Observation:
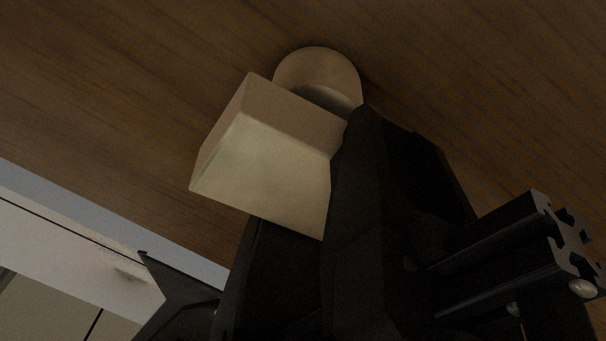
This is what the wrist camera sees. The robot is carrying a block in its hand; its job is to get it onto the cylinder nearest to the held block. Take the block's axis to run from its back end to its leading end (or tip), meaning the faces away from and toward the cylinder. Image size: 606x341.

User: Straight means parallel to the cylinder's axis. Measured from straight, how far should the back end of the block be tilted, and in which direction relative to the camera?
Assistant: 13°, toward the camera

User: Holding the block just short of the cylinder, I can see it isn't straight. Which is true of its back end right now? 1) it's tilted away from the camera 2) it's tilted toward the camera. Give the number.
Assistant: 1

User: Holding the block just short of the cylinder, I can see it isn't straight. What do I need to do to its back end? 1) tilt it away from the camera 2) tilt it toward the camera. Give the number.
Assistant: 2

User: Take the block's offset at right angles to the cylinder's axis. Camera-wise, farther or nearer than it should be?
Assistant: Farther

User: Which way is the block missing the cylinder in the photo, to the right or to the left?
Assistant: It's missing it to the right.
